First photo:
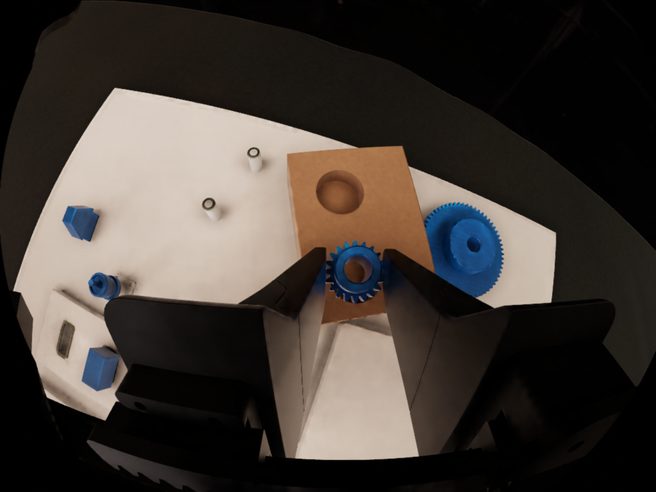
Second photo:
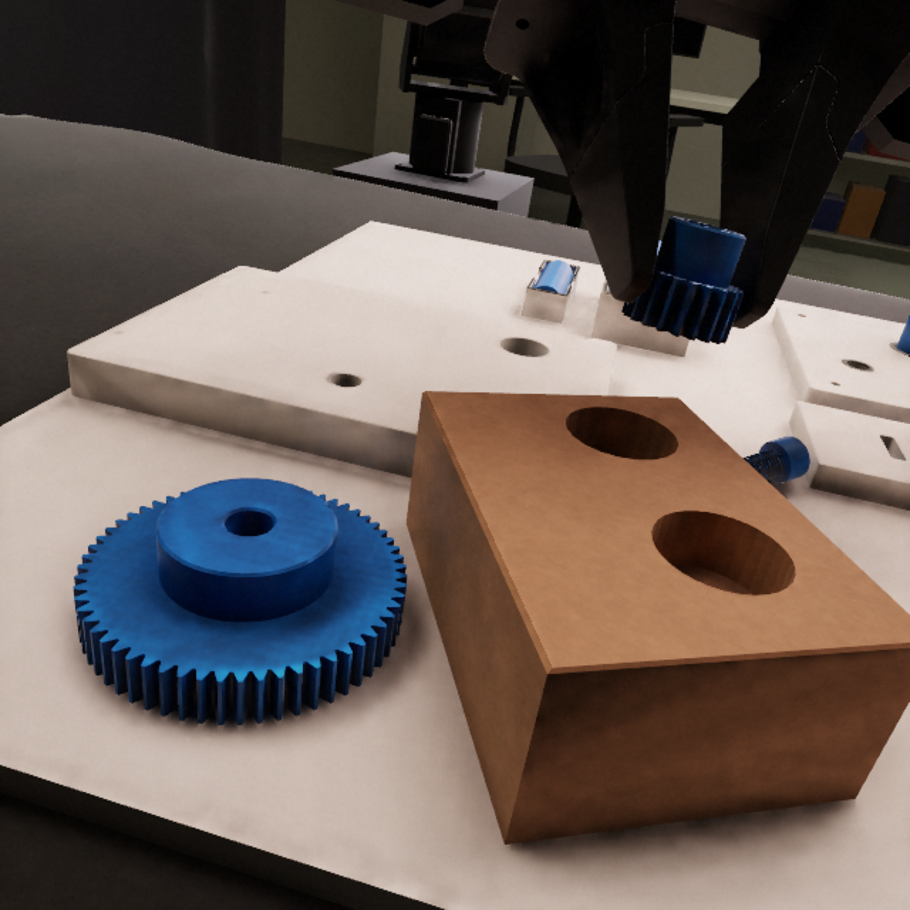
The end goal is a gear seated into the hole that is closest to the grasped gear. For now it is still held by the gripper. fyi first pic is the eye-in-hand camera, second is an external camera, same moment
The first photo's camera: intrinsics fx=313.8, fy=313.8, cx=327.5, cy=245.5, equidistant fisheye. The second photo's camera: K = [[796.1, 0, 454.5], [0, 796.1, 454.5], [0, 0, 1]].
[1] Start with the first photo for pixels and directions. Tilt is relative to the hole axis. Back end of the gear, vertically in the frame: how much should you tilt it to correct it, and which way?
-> 6°, up
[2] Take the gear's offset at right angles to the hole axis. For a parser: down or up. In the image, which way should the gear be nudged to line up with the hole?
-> up
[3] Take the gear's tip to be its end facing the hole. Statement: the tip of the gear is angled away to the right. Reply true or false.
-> true
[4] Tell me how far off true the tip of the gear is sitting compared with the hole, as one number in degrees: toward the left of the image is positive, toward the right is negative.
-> -6°
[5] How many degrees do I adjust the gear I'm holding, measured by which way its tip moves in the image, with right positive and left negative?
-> -6°
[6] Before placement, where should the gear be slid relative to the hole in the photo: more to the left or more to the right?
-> It should be slid more to the right.
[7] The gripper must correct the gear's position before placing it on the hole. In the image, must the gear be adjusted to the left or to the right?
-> To the right
